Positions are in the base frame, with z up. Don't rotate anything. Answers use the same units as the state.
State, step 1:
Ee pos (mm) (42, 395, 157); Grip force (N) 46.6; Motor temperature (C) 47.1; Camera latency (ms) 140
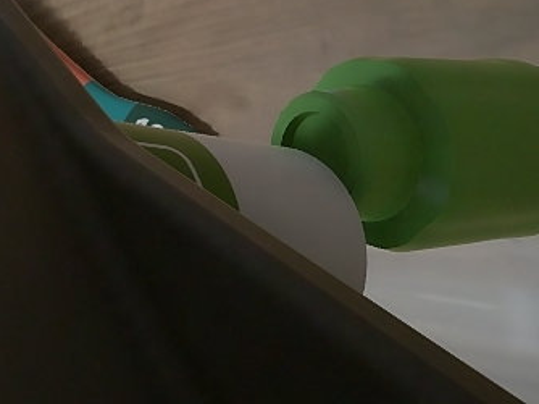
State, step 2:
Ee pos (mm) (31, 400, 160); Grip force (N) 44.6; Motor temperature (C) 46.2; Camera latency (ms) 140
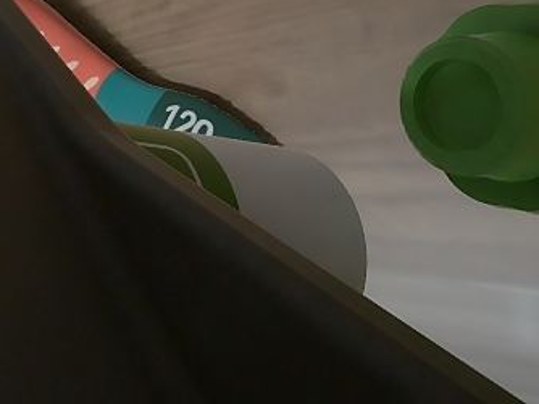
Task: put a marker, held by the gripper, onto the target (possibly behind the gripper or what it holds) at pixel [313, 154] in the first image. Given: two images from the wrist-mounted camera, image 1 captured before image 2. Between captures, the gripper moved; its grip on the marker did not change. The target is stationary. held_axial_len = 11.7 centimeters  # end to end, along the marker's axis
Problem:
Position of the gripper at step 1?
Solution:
(42, 395, 157)

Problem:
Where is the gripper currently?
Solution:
(31, 400, 160)

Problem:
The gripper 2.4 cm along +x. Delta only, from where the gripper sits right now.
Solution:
(24, 0, 0)
